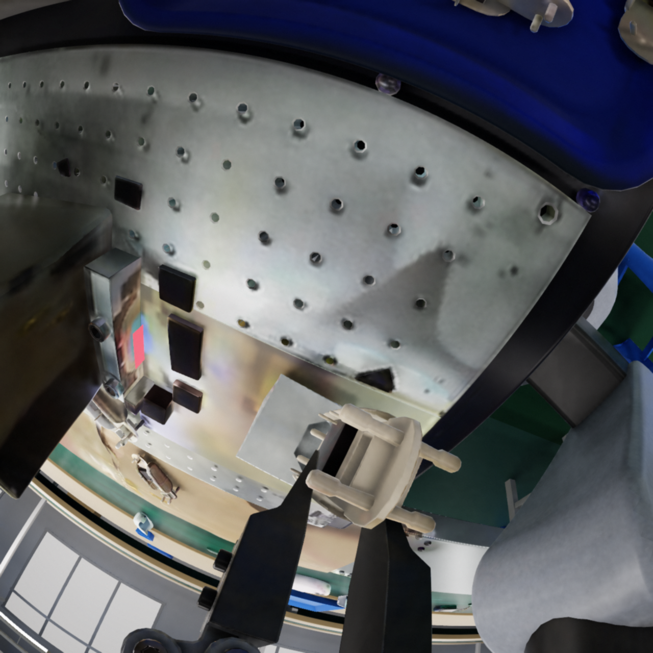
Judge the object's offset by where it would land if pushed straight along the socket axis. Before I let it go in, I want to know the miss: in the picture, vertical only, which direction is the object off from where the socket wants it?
Down
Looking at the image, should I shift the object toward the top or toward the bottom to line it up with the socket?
Shift it toward the top of the image.
